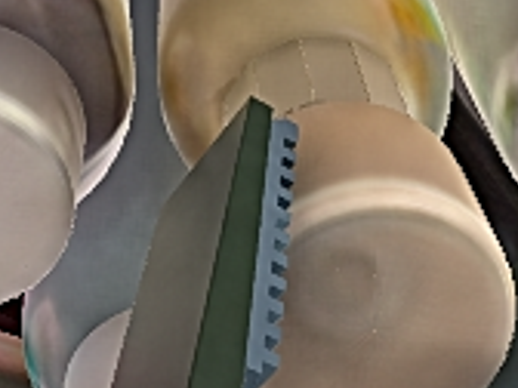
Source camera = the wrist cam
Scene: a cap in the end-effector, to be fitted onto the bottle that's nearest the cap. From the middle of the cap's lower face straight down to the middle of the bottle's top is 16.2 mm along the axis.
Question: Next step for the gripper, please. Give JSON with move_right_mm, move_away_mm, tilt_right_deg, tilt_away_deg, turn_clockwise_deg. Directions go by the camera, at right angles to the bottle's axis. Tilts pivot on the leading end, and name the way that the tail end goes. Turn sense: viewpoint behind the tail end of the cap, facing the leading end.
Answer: {"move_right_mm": -0.1, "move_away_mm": 3.3, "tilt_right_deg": -3, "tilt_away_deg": 2, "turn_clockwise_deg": 0}
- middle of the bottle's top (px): [332, 196]
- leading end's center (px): [339, 225]
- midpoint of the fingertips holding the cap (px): [362, 245]
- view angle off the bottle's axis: 27.2°
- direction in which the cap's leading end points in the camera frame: [-0.18, -0.43, 0.88]
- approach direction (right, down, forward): [-0.14, -0.47, 0.87]
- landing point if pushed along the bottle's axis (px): [328, 178]
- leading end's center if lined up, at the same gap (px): [343, 244]
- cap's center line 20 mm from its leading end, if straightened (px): [355, 293]
